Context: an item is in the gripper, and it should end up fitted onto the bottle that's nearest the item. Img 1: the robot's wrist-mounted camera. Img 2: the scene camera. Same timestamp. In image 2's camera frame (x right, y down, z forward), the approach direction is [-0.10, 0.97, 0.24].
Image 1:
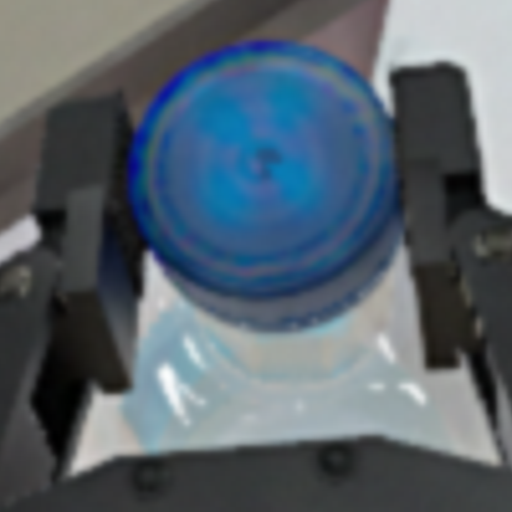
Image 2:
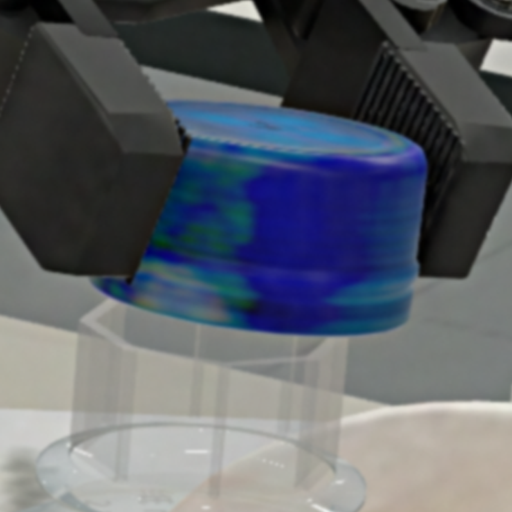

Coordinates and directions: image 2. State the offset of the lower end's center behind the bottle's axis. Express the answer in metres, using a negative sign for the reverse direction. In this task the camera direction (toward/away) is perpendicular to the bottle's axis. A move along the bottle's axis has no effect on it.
-0.002
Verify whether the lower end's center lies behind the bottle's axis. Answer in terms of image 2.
No
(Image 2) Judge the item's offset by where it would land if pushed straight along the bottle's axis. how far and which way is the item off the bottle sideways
3 mm right
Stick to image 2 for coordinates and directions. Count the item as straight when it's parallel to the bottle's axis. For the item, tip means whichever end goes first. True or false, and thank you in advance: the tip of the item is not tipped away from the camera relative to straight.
True
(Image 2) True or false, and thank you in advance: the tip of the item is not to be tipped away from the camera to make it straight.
False
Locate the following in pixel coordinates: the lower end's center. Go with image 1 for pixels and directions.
[277, 209]
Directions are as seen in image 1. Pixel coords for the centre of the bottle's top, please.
[290, 247]
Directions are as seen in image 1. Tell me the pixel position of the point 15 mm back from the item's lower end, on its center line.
[263, 168]
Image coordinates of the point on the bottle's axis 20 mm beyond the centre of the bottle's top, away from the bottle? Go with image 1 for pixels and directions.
[286, 185]
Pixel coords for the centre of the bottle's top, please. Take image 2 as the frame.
[214, 326]
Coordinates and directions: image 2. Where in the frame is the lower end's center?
[248, 300]
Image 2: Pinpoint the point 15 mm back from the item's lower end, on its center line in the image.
[268, 148]
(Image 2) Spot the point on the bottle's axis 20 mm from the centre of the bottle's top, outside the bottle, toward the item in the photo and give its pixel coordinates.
[231, 127]
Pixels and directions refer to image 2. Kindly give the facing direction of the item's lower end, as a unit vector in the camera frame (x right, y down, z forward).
[-0.14, 0.98, 0.15]
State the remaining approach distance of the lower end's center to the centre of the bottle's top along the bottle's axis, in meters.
0.004 m
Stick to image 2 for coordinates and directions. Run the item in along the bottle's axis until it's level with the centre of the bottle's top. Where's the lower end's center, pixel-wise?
[245, 336]
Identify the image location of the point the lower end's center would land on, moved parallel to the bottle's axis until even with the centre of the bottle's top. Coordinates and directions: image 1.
[278, 220]
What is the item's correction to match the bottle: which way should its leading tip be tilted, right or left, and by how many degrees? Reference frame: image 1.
Left, 5 degrees
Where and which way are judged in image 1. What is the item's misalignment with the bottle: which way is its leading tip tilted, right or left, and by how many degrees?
Right, 5 degrees
